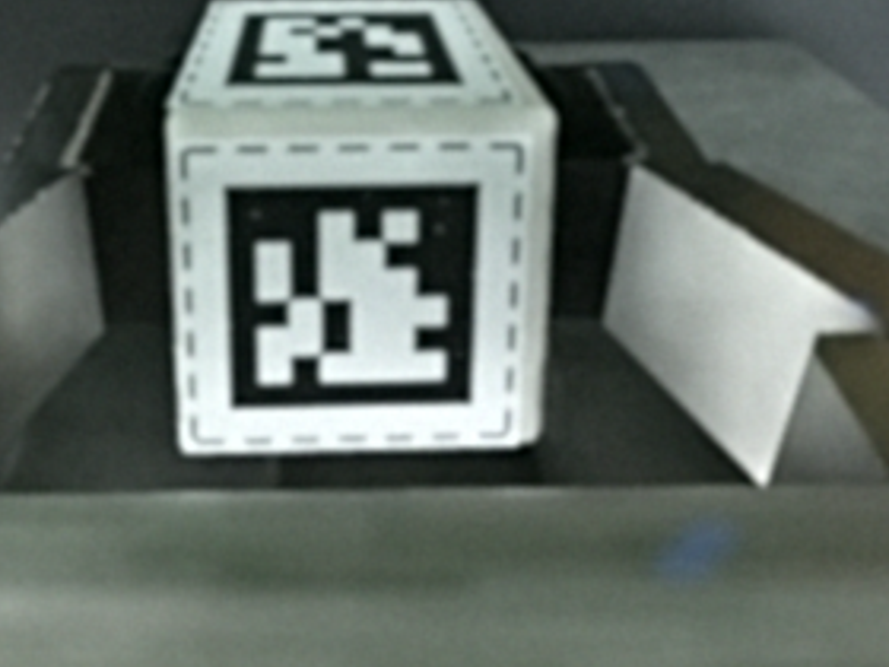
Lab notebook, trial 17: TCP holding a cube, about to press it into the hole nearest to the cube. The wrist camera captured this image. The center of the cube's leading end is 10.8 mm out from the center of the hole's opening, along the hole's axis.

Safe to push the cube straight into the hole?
Not yet. Swing the cube's rear end 6° closer to the camera, pivoting on its leading end. Shift the cube 7.2 mm right. Then slide it straight in.
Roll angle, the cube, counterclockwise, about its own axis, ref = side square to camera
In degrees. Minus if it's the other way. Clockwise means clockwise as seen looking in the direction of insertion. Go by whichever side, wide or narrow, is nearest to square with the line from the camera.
3
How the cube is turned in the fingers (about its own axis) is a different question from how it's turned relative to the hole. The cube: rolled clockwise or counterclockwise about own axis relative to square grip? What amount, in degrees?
Counterclockwise, 1°
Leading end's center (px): (349, 327)
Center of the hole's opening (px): (420, 413)
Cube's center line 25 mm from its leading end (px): (350, 91)
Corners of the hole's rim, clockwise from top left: (276, 300), (531, 295), (630, 577), (257, 585)
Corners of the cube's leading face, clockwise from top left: (216, 240), (467, 235), (543, 453), (175, 462)
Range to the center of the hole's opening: 9.7 cm
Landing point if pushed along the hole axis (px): (350, 412)
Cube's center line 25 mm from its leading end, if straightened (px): (348, 103)
